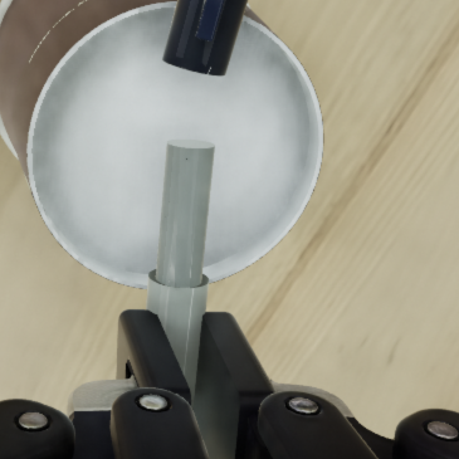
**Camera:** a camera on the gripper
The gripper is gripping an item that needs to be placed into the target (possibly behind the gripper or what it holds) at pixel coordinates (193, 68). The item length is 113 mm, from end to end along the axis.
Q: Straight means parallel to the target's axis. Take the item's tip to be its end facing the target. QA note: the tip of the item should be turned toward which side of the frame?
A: Right
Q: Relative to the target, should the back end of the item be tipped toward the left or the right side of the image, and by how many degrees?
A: Toward the left side, 11 degrees
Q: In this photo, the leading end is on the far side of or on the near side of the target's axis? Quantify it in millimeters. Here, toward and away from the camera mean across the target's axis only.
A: Can't tell exactly from this view: somewhere between 13 mm to the near side and 3 mm to the near side. I'd look again from closer, or from another side.
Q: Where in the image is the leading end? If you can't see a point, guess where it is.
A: (190, 143)
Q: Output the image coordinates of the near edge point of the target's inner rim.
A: (192, 71)
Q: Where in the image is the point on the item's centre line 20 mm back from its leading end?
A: (181, 245)
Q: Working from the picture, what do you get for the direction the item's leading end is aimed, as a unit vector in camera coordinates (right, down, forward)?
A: [0.04, -0.96, -0.29]
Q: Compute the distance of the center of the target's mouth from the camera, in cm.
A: 16.7 cm
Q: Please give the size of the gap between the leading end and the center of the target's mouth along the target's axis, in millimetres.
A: 13
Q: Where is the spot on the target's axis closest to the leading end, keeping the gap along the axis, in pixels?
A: (174, 132)
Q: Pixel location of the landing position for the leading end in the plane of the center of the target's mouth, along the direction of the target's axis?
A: (210, 76)
